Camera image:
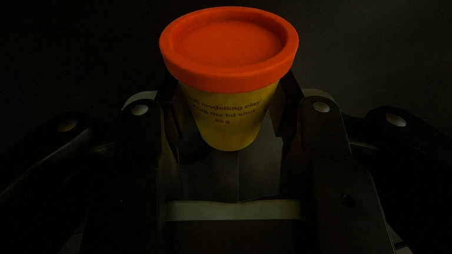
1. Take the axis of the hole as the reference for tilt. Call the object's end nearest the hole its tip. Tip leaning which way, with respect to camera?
Toward the camera.
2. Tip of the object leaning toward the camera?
Yes
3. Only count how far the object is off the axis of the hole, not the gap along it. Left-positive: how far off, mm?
-26 mm
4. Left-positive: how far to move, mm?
26 mm
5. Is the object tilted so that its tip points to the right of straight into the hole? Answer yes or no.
no
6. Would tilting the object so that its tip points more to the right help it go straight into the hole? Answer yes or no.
yes
